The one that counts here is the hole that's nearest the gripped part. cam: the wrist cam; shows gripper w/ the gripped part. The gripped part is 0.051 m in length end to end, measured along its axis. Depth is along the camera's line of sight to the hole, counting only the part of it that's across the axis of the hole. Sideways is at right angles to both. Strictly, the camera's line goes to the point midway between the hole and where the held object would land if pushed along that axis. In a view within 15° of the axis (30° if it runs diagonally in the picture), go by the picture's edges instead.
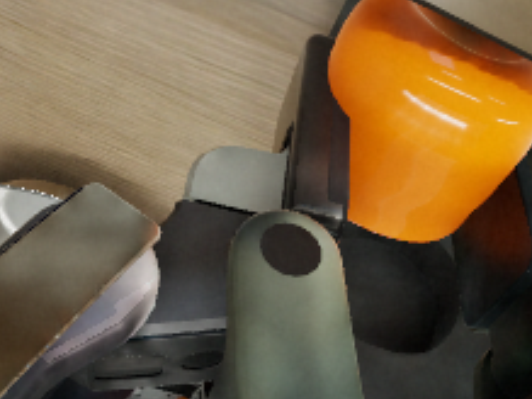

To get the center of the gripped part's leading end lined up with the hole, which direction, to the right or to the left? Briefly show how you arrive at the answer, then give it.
Leading end at [385, 166], hole at [388, 278]
Gap along the axis ≈ 35.0 mm
Pushed straight in, it lands at [325, 261]
Its miss has a component of 60.9 px to the left
Scale that way ≈ 4.58 px/mm
Offset = 60.9 / 4.58 = 13.3 mm
Answer: right

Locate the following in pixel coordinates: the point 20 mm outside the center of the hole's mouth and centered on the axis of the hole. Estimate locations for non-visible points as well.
[426, 233]

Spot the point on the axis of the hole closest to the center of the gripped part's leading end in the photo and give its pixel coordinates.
[461, 190]
